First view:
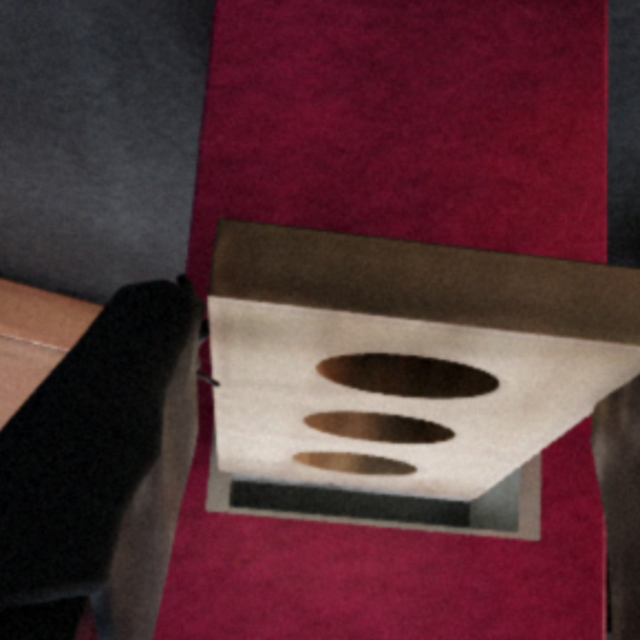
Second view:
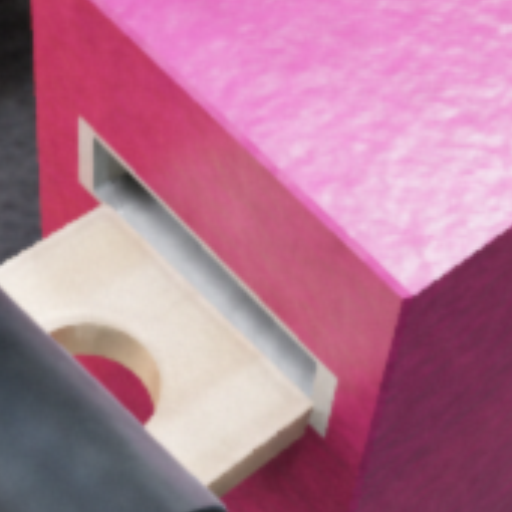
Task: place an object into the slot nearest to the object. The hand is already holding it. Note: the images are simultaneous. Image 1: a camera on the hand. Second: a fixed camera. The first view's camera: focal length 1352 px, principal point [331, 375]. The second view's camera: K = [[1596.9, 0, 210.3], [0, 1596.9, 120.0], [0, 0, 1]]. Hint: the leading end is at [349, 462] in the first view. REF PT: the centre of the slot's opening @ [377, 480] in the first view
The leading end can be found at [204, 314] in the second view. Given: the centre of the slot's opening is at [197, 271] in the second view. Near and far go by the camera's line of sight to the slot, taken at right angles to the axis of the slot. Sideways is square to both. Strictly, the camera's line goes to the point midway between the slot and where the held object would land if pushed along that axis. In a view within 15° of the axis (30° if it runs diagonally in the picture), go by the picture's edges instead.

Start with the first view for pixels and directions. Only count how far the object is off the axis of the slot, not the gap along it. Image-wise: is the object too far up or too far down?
Too far up
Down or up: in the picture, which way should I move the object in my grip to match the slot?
down
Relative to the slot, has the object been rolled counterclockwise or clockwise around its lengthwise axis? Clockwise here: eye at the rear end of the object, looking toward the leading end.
Clockwise
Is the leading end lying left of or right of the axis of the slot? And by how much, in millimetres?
3 mm left
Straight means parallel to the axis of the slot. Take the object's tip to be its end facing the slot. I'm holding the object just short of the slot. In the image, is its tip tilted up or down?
Up
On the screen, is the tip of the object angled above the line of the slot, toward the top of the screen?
Yes
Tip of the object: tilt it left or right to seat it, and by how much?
Left by 2.9°
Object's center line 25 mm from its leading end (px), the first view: [372, 419]
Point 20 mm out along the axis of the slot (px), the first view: [408, 434]
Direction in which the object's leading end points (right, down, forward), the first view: [-0.07, 0.22, 0.97]
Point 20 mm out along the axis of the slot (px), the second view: [22, 384]
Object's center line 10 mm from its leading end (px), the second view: [122, 369]
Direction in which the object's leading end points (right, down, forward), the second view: [0.73, -0.43, 0.53]
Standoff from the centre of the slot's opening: 2 mm
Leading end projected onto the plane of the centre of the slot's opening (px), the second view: [220, 303]
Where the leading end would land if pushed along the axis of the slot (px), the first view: [347, 466]
